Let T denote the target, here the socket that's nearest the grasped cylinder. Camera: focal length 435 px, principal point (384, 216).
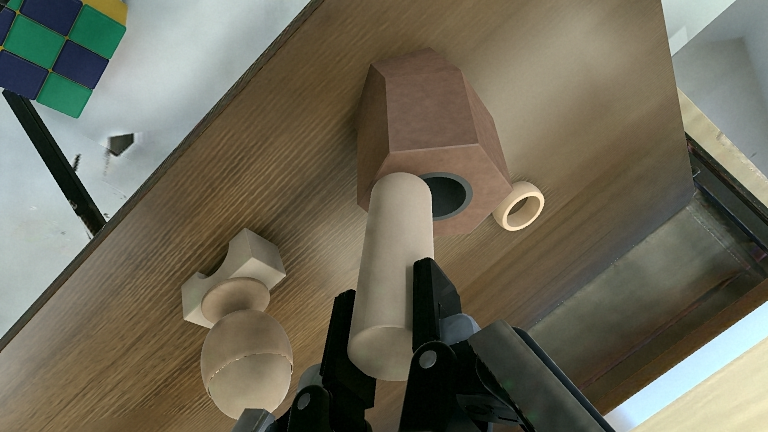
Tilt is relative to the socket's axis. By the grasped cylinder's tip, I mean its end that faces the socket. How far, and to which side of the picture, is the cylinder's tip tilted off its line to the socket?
3° to the right
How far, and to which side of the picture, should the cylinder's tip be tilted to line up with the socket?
3° to the left
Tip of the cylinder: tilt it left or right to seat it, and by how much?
Left by 3°
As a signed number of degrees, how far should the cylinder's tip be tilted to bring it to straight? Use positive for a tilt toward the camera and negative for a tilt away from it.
+15°
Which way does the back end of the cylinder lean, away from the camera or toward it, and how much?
Toward the camera, 15 degrees.
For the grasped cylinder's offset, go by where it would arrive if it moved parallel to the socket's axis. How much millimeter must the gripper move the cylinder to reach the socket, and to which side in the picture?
16 mm to the right
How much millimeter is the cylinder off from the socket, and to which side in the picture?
16 mm to the left
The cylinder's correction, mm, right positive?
16 mm
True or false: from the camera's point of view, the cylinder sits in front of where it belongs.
True
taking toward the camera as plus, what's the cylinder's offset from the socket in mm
+8 mm
